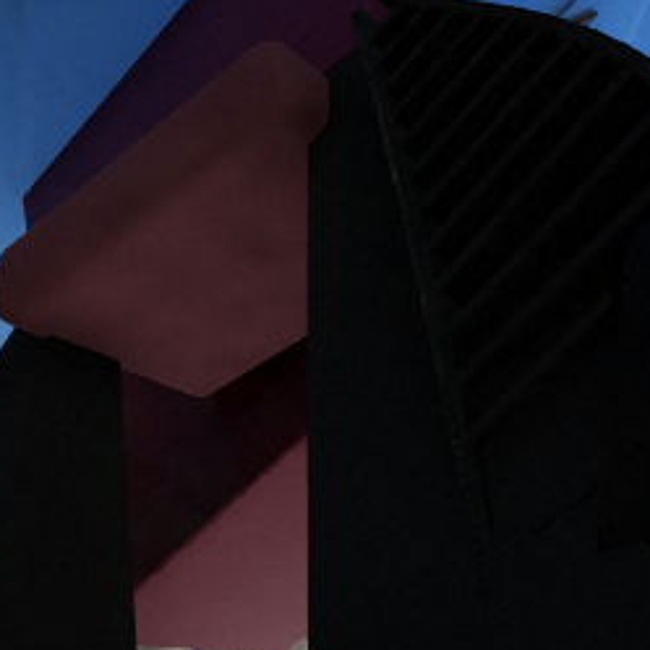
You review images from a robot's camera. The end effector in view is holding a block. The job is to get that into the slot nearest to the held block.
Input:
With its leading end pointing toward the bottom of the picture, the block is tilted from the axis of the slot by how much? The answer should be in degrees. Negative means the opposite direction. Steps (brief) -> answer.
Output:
Leading end at (324, 296)
30 mm back along its center line: (166, 210)
If it were straight, that would be at (160, 225)
The difference has a component of 16.0 px toward the top of the picture
At about 8.16 px/mm, that's 16.0 / 8.16 = 2.0 mm
Its back end leans asin(2.0 / 30) = 4° that way, so its leading end points toward the bottom of the picture
Answer: 4
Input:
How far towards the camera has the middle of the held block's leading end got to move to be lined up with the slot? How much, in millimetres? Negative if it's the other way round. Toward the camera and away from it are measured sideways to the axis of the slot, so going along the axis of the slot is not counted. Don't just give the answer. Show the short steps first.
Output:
Leading end at (324, 296), slot at (328, 276)
Gap along the axis ≈ 6.3 mm
Pushed straight in, it lands at (352, 308)
Its miss has a component of 35.3 px nearer to the camera
Scale that way ≈ 4.6 px/mm
Offset = 35.3 / 4.6 = 7.7 mm
Answer: -7.7
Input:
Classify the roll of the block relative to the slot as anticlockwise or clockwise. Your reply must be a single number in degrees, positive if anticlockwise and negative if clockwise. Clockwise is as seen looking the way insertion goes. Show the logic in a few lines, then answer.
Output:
Across its leading end, its midline runs from (201, 372) to (469, 205)
Matched to the slot, that would run from (206, 402) to (455, 177)
So it's rolled about 12° clockwise
Answer: -12
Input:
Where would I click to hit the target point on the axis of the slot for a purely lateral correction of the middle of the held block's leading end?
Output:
(300, 264)
